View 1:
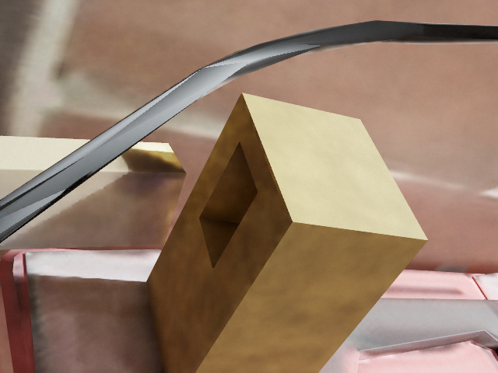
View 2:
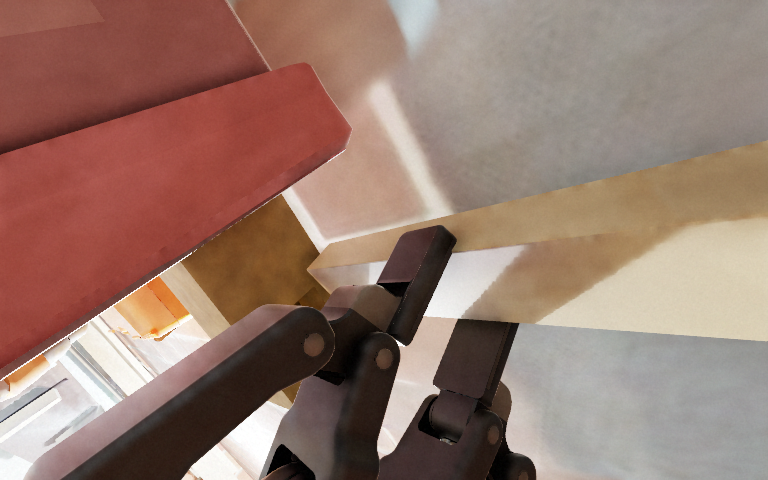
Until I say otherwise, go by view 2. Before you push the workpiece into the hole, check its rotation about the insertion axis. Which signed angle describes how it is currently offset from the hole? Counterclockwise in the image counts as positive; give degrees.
+9°
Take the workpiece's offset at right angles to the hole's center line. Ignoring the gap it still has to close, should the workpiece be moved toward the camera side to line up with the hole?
Yes
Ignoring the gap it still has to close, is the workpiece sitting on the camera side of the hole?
No
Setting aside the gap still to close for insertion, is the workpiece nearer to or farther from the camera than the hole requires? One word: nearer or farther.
farther
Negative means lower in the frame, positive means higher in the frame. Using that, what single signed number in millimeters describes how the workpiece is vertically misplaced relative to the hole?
+28 mm
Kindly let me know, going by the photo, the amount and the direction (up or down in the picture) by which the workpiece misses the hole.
Up, 28 mm
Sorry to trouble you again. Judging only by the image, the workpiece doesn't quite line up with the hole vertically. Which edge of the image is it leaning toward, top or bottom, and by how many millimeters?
Top, 28 mm
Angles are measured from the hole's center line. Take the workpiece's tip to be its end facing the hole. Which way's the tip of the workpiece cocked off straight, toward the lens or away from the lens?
Away
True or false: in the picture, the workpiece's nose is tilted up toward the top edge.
True
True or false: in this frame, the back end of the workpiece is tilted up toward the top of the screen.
False
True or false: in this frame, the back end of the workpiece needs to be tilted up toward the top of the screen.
True
